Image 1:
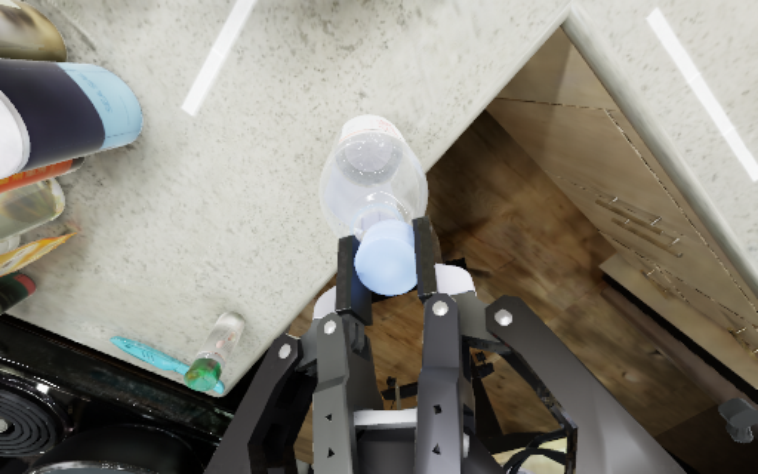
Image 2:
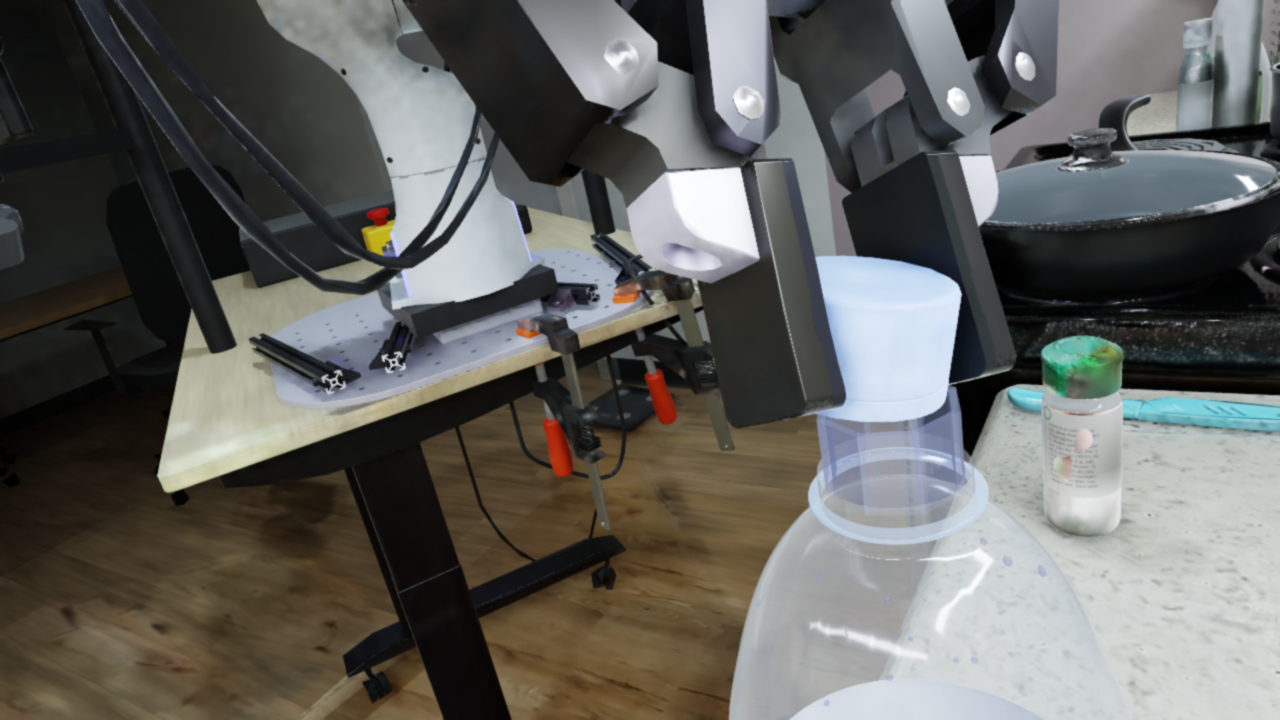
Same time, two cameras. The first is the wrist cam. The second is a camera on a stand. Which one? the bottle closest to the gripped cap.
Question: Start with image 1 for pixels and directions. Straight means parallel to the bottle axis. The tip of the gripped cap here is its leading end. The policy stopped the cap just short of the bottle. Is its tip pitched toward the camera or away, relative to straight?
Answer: Its tip is pitched away from the camera.

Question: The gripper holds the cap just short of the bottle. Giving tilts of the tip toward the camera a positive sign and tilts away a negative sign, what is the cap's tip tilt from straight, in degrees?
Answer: -3.9°

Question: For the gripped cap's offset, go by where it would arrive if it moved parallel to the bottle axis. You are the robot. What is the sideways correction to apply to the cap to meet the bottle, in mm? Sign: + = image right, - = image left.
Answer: -6 mm

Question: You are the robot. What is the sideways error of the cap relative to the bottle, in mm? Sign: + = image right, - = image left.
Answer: +6 mm

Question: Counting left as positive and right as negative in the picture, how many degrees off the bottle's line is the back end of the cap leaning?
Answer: 11.8°

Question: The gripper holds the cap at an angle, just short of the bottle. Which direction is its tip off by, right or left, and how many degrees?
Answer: Right, 11.8 degrees
